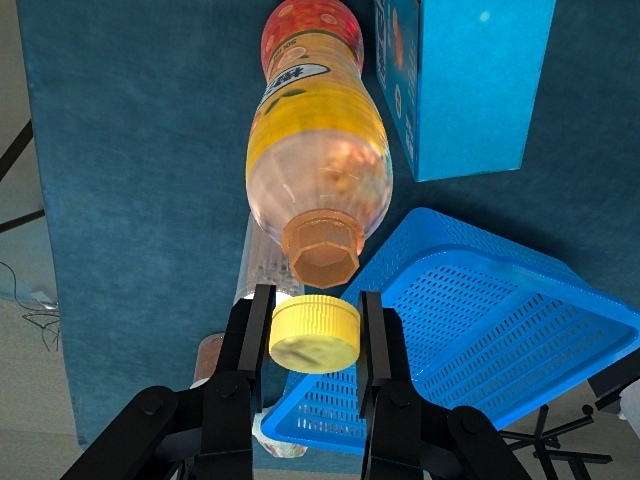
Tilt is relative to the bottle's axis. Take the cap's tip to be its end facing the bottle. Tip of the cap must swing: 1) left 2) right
1
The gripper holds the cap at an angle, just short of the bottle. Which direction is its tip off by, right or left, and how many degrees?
Right, 5 degrees
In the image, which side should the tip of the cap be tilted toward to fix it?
Left
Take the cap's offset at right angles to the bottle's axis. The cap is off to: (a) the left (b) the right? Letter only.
a
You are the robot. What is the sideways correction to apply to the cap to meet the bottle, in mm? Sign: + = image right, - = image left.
+4.2 mm
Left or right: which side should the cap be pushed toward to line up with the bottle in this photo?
right
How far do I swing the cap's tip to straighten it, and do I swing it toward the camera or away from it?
6°, away from the camera
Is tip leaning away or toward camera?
toward
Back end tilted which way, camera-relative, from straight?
Away from the camera.
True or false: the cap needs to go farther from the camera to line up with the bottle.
False
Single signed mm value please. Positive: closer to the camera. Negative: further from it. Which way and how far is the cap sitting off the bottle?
-8.8
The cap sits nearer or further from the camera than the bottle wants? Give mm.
Further, 8.8 mm.
